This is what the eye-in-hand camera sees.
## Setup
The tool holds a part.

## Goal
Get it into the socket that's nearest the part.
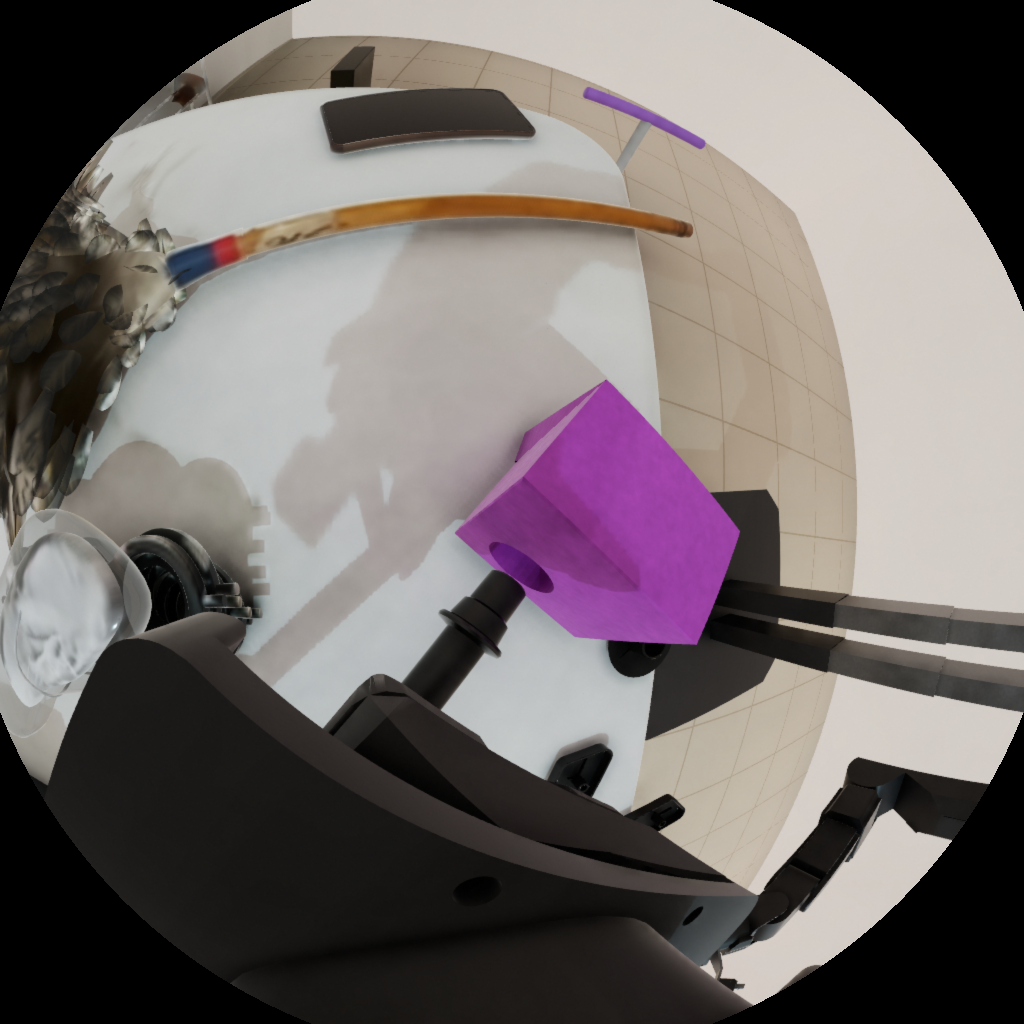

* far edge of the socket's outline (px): (513, 577)
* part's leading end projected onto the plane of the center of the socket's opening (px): (528, 555)
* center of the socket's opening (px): (520, 568)
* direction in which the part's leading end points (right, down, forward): [0.57, -0.70, 0.42]
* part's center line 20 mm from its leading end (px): (474, 627)

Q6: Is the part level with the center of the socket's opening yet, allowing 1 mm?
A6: no
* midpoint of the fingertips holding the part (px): (381, 735)
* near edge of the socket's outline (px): (529, 557)

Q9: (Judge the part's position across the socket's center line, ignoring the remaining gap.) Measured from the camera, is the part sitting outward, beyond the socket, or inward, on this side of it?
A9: Inward

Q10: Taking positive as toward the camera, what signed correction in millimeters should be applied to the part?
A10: -17.0 mm
